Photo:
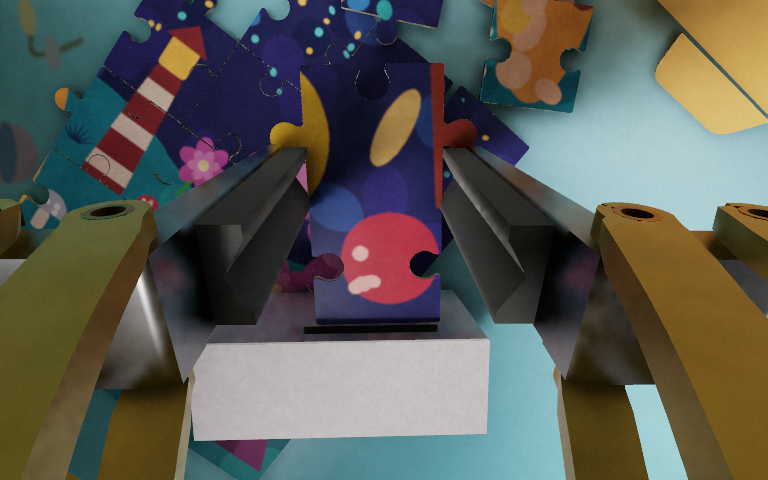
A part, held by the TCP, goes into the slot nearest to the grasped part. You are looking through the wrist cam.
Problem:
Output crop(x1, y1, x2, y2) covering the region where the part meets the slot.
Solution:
crop(170, 0, 640, 470)
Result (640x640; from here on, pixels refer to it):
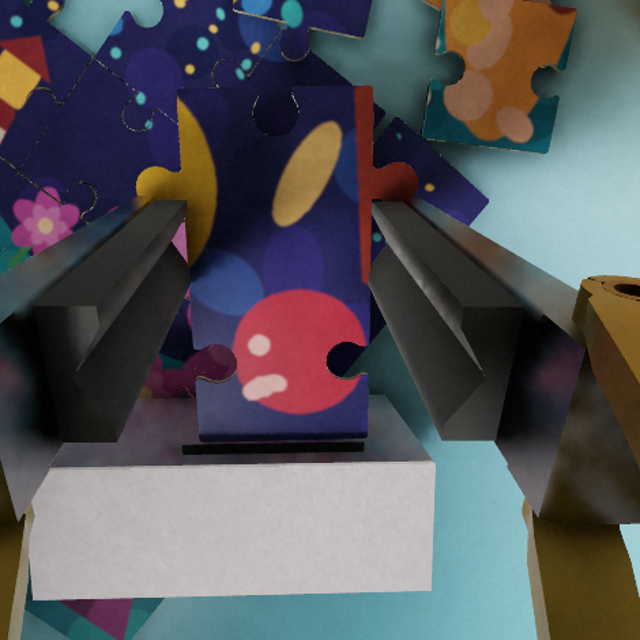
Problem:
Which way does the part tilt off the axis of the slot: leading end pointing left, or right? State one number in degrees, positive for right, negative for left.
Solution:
1
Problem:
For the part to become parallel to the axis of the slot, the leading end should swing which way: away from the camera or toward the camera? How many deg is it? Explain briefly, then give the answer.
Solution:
If it were straight, the part would be seen about 69° from end-on
It's seen about 64° from end-on
Its rear end leans 69 - 64 = 5° toward the camera, so its leading end points away from the camera
Final answer: toward, 5°
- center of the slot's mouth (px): (273, 448)
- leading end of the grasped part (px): (283, 439)
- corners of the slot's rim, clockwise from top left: (181, 444), (364, 441), (368, 451), (176, 455)
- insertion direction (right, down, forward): [0.01, 0.99, 0.14]
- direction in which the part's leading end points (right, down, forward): [0.02, 0.97, 0.23]
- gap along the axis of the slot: 2.5 mm
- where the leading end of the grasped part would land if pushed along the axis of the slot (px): (283, 447)
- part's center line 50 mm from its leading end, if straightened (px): (281, 253)
